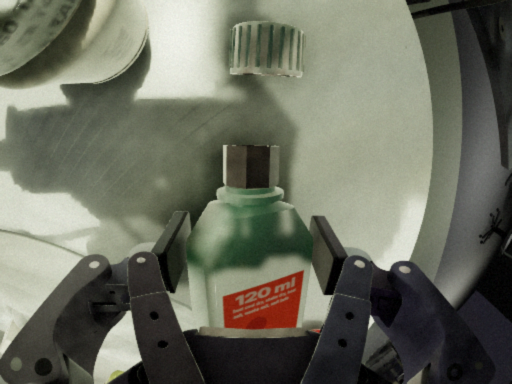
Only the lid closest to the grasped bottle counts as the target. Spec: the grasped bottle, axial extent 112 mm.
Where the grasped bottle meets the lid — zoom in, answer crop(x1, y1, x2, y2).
crop(130, 20, 430, 320)
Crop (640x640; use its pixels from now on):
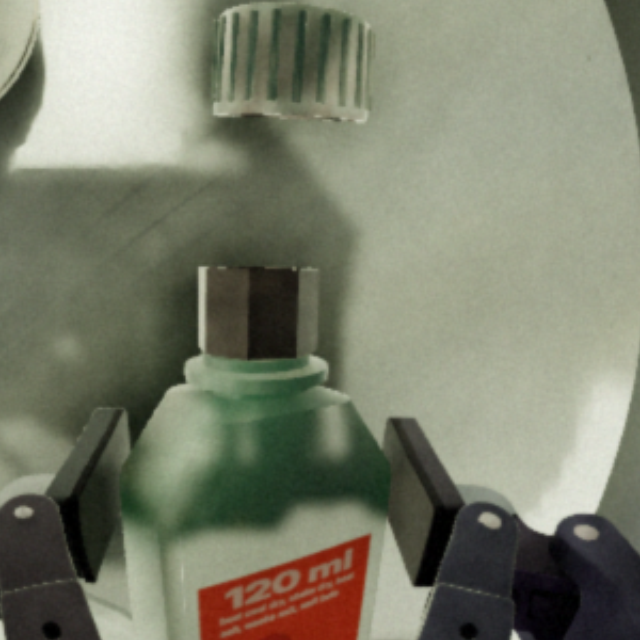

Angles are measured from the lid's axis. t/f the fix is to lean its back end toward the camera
false

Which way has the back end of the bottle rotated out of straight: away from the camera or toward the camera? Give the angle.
Toward the camera, 14°

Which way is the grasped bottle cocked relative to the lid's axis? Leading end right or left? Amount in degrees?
Left, 1°

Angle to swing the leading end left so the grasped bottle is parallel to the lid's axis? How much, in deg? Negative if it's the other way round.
-1

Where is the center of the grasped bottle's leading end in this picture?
[258, 267]

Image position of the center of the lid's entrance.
[290, 115]

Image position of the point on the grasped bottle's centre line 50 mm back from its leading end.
[253, 493]

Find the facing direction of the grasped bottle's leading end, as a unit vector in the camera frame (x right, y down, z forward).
[0.03, -0.98, -0.20]

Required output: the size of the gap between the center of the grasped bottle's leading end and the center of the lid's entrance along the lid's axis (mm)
31.1 mm

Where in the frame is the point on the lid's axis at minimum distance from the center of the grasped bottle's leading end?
[281, 265]

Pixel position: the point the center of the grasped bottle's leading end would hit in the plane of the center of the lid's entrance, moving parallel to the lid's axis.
[264, 113]
